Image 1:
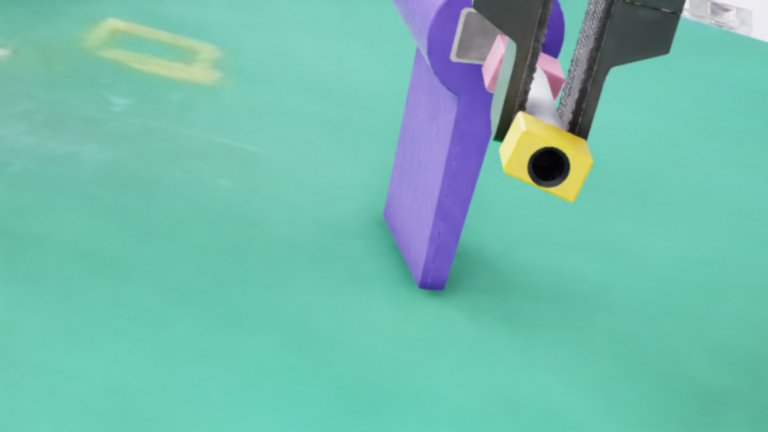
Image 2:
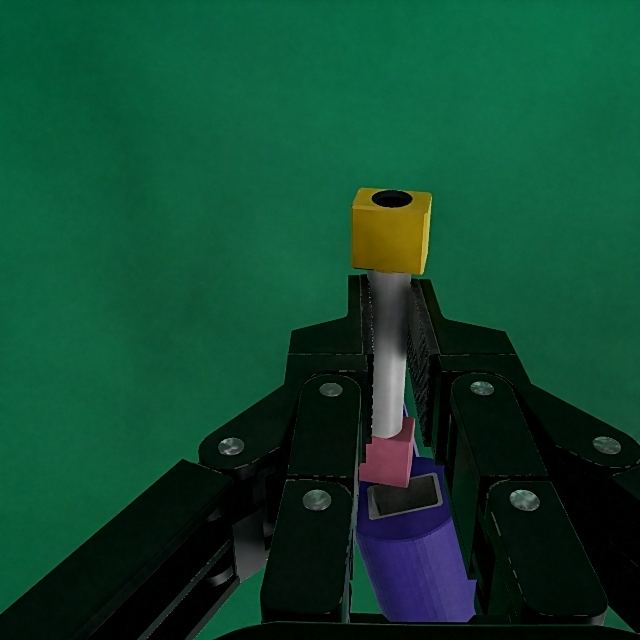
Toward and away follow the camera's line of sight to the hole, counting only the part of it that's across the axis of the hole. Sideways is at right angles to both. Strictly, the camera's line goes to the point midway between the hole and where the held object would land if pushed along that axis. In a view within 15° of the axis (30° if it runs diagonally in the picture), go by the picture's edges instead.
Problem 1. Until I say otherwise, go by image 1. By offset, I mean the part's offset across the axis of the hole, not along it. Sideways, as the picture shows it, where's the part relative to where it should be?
Too far right
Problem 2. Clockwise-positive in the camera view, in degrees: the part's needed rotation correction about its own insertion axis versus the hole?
-14°
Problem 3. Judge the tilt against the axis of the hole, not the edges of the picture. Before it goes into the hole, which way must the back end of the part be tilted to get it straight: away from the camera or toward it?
The back end must be tilted 17° away from the camera.
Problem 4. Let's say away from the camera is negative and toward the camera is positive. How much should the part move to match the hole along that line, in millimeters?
+5.1 mm
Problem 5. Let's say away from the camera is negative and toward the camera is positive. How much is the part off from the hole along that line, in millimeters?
-5.1 mm
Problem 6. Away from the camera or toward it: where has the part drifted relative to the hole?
Away from it
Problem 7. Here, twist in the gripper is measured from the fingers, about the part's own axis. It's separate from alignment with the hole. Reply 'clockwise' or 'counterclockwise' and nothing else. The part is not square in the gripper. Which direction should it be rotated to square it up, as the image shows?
counterclockwise
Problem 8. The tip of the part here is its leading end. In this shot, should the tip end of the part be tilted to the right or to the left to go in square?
It should be tilted to the left.
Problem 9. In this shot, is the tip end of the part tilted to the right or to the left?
It's tilted to the right.
